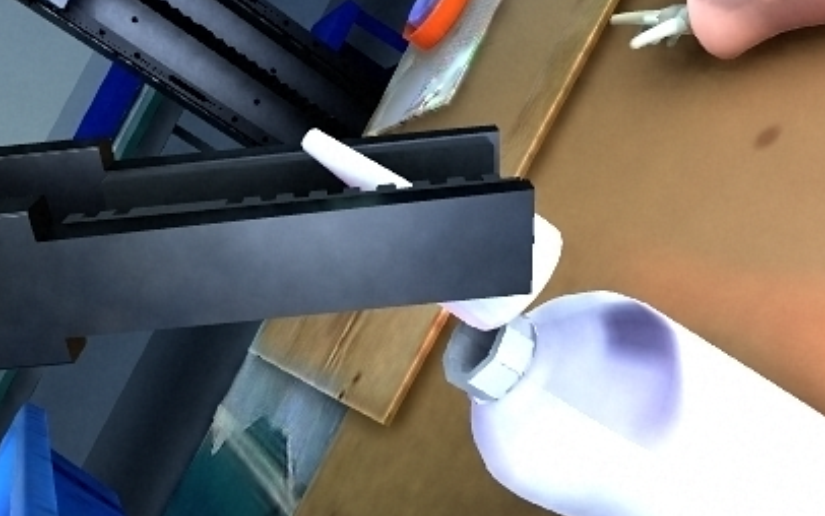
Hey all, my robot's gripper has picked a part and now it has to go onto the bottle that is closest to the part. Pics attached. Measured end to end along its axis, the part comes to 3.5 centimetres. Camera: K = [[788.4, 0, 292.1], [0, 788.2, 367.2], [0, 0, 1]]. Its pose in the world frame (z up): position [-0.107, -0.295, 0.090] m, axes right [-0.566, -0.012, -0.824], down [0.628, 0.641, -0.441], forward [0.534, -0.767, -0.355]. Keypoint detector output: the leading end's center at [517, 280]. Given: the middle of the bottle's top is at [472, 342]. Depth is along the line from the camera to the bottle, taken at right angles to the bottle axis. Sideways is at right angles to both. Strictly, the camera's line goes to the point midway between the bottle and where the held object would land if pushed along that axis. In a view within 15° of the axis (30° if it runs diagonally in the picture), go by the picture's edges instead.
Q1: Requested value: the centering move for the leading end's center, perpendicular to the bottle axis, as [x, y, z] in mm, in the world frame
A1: [9.7, 3.2, 0.0]
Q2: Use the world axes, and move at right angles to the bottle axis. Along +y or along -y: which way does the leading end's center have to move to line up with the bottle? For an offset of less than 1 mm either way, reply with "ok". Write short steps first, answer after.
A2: Move toward the bottom of the picture ≈ 10.2 mm, along [0.92, 0.39, 0.00]
Move to the far side ≈ 0.9 mm, along [0.39, -0.92, 0.00]
y: 10.2 × 0.39 + 0.9 × -0.92 = 3.1 mm
=> +y
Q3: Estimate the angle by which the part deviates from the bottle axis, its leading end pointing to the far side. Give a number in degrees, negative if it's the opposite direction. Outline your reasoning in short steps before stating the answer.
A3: If it were straight, the part would be seen about 59° from end-on
It's seen about 59° from end-on
Its rear end leans 59 - 59 = 0°
=> 0
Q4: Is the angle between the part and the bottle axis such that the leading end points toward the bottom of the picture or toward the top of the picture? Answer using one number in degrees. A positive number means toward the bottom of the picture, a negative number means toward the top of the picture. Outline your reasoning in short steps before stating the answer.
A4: Leading end at [517, 280]
30 mm back along its center line: [339, 157]
If it were straight, that would be at [338, 161]
The difference has a component of 4.3 px toward the top of the picture
At about 8.52 px/mm, that's 4.3 / 8.52 = 0.5 mm
Its rear end leans asin(0.5 / 30) = 1° that way, so its leading end points toward the bottom of the picture
=> 1
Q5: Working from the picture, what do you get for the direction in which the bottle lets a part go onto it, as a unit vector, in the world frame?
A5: [0.00, 0.00, -1.00]
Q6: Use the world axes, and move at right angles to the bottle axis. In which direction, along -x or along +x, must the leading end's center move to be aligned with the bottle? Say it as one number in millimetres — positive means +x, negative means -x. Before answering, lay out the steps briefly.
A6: Move toward the bottom of the picture ≈ 10.2 mm, along [0.92, 0.39, 0.00]
Move to the far side ≈ 0.9 mm, along [0.39, -0.92, 0.00]
x: 10.2 × 0.92 + 0.9 × 0.39 = 9.7 mm
=> 9.7
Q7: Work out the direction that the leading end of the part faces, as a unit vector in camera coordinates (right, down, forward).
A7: [0.82, 0.46, 0.35]
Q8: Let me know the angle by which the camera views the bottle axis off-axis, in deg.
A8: 59 degrees
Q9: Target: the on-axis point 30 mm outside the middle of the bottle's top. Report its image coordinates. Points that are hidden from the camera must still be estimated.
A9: [293, 233]
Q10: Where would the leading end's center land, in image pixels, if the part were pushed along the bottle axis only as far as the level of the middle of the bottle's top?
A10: [518, 281]
